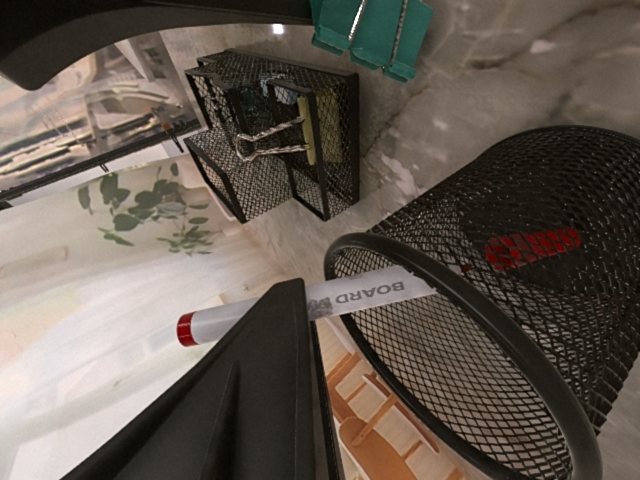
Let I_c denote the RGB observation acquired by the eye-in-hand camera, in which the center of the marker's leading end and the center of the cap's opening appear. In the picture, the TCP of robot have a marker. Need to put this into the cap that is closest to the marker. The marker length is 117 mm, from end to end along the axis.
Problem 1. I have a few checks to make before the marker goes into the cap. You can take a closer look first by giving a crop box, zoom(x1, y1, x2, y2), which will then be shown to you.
zoom(380, 190, 560, 370)
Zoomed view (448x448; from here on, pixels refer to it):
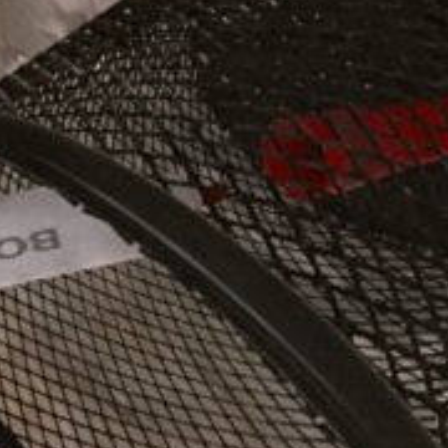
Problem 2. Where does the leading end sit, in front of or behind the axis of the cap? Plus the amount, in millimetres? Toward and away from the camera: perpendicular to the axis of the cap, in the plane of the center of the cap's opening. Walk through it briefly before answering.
Leading end at [229, 190], cap at [293, 158]
Gap along the axis ≈ 15.8 mm
Pushed straight in, it lands at [319, 170]
Its miss has a component of 20.8 px toward the viewer
Scale that way ≈ 4.72 px/mm
Offset = 20.8 / 4.72 = 4.4 mm
Final answer: in front, 4.4 mm
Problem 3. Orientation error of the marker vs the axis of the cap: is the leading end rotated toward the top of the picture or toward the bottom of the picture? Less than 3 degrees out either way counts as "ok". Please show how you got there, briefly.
Leading end at [229, 190]
30 mm back along its center line: [41, 232]
If it were straight, that would be at [48, 229]
The difference has a component of 1.8 px toward the bottom of the picture
At about 6.6 px/mm, that's 1.8 / 6.6 = 0.3 mm
Its tail end leans asin(0.3 / 30) = 1° that way, so its leading end points toward the top of the picture
Final answer: ok
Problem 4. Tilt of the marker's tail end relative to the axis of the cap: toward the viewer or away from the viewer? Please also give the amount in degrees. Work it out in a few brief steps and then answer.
If it were straight, the marker would be seen about 55° from end-on
It's seen about 63° from end-on
Its tail end leans 63 - 55 = 8° away from the viewer, so its leading end points toward the viewer
Final answer: away, 8 degrees
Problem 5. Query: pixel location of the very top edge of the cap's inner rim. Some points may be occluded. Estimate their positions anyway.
[280, 122]
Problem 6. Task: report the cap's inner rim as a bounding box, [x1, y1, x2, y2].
[264, 121, 325, 196]
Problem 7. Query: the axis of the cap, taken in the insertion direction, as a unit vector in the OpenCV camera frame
[0.98, -0.19, 0.10]
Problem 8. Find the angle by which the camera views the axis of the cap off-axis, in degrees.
51 degrees
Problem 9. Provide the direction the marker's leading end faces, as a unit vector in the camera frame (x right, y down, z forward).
[0.97, -0.23, -0.03]
